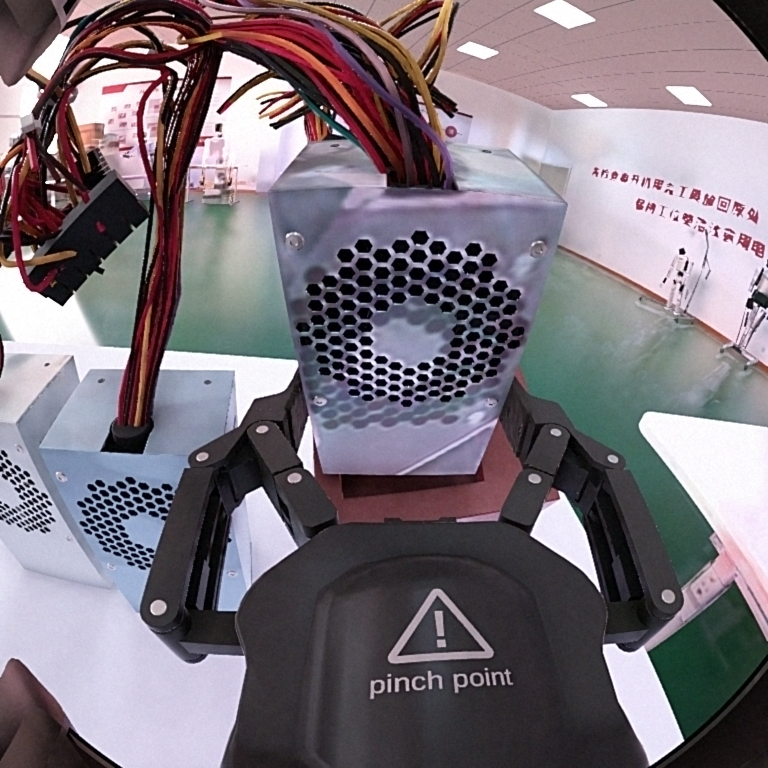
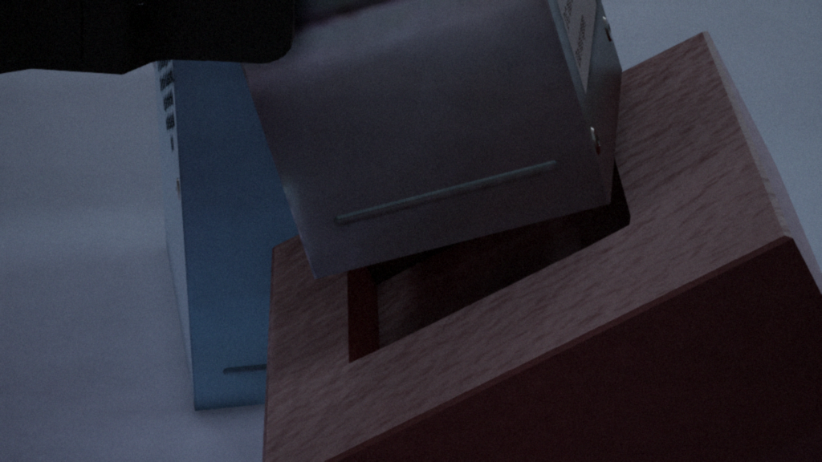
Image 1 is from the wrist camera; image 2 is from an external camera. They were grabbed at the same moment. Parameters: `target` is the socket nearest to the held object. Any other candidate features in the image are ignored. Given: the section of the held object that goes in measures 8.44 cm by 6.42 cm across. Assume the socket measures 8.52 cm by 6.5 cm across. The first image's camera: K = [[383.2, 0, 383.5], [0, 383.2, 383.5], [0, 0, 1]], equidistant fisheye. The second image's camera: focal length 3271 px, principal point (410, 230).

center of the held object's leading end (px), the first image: (398, 427)
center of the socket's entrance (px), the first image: (407, 439)
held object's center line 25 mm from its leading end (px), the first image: (400, 400)
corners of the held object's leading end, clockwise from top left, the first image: (333, 385), (461, 387), (475, 473), (323, 473)
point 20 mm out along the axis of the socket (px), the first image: (409, 425)
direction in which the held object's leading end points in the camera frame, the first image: [-0.01, 0.67, 0.75]
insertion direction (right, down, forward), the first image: [-0.02, 0.52, 0.85]
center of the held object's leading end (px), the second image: (475, 170)
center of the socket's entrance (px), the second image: (480, 227)
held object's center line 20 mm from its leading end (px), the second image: (448, 86)
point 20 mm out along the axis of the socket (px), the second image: (438, 149)
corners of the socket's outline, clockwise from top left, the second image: (346, 229), (599, 102), (632, 224), (348, 364)
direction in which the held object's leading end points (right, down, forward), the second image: [0.30, 0.89, 0.33]
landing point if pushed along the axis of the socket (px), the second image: (497, 210)
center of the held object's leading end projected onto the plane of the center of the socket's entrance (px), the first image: (397, 434)

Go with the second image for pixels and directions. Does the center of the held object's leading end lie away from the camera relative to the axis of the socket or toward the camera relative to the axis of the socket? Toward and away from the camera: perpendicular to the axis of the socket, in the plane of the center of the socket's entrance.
away

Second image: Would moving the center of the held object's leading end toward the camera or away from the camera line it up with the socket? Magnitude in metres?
0.0047 m toward

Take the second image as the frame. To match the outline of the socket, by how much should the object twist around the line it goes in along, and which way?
Anticlockwise, 7.1°.

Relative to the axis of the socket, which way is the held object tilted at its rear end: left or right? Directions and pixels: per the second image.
right

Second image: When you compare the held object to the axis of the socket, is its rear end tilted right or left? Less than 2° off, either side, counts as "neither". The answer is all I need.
right

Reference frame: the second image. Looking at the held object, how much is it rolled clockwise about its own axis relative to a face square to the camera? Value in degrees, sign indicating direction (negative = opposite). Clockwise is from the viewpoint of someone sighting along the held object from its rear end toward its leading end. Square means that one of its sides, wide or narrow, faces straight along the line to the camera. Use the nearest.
+10.2

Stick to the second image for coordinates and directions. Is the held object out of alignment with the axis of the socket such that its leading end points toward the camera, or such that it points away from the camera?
away

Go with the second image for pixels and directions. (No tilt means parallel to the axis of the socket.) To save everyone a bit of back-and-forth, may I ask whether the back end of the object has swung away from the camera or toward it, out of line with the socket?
Toward
